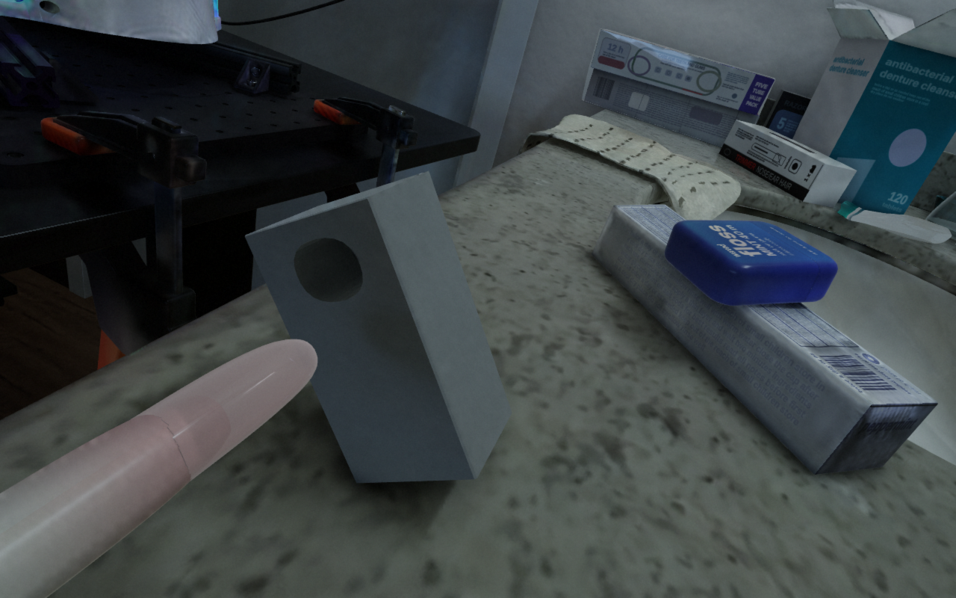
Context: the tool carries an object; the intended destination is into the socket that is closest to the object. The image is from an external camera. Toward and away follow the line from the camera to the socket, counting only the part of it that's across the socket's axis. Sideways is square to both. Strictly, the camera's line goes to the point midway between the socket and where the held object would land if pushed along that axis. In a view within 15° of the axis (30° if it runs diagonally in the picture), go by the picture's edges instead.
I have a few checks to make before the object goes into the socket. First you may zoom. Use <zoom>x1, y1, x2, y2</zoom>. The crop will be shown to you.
<zoom>50, 98, 550, 598</zoom>
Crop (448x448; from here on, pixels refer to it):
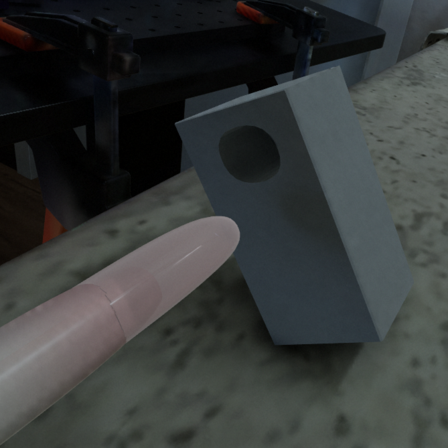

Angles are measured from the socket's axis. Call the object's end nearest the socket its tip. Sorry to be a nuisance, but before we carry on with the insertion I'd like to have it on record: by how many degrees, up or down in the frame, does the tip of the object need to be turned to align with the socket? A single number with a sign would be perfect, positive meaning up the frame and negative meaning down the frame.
+2°

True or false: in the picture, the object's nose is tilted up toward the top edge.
False

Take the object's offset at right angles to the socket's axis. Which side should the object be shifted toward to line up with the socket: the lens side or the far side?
the far side

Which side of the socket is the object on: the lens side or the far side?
the lens side

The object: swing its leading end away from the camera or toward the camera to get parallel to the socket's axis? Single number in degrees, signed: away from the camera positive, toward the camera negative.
-1

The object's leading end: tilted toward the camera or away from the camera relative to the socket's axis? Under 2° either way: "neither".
neither
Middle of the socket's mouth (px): (248, 154)
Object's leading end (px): (225, 228)
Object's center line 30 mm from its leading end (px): (78, 328)
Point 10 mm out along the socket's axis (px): (218, 172)
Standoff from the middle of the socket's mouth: 18.2 mm
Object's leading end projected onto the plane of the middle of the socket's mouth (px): (279, 188)
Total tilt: 3°
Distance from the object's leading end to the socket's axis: 9.5 mm
